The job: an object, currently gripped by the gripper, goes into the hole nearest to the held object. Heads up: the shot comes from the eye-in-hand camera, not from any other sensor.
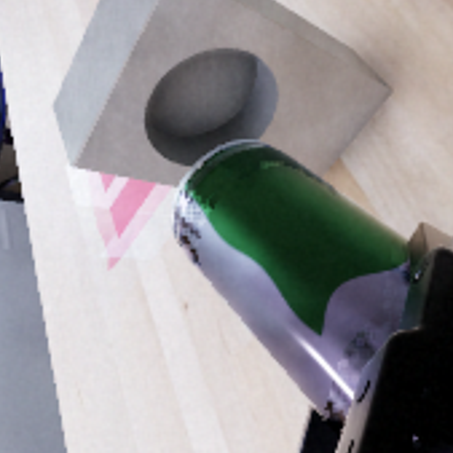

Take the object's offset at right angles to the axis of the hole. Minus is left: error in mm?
-11.3 mm
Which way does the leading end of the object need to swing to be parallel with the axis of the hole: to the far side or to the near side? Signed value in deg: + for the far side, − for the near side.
-8
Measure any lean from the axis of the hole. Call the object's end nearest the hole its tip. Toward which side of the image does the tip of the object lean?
Left
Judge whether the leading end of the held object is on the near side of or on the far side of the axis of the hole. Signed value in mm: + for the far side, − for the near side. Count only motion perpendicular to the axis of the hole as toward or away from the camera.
9.0
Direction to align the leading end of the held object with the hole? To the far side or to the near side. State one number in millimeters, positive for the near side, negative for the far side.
9.0
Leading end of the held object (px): [232, 201]
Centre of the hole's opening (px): [214, 113]
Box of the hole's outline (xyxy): [144, 48, 277, 166]
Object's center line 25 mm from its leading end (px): [271, 236]
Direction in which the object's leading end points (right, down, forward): [-0.61, -0.50, 0.61]
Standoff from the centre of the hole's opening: 36.5 mm
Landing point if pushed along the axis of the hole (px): [199, 140]
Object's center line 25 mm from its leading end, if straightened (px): [260, 251]
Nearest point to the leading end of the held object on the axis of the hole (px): [251, 172]
